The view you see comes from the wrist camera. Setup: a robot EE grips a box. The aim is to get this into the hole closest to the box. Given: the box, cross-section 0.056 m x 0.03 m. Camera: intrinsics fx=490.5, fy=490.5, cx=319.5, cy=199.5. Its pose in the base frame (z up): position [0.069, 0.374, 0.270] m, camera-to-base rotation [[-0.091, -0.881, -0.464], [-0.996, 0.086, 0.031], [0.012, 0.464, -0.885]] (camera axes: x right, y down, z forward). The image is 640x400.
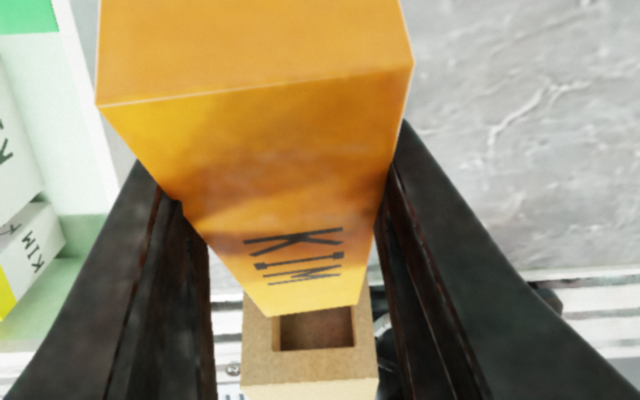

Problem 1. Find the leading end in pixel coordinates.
[301, 228]
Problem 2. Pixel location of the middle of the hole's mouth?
[311, 277]
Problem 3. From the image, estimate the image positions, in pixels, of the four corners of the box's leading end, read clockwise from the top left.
[250, 160], [333, 149], [358, 304], [264, 317]
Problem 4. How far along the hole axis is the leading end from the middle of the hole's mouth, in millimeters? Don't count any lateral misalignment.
39 mm
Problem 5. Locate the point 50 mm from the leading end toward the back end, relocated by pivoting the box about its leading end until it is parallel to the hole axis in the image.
[285, 133]
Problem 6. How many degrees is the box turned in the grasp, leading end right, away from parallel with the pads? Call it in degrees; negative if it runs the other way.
0
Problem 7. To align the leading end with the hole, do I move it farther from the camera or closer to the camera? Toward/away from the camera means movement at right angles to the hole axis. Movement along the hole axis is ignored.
Closer
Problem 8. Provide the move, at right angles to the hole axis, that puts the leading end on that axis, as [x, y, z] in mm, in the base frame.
[-0.8, -0.7, 1.3]
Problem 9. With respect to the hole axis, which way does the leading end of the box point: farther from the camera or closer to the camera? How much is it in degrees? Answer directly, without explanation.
Farther, 10°
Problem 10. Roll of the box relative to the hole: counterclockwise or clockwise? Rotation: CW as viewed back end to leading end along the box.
Counterclockwise
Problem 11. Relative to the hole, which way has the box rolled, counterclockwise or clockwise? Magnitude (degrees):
Counterclockwise, 4°
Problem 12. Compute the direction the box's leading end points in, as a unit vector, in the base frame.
[-0.77, 0.03, -0.64]
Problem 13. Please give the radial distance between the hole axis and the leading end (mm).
2 mm
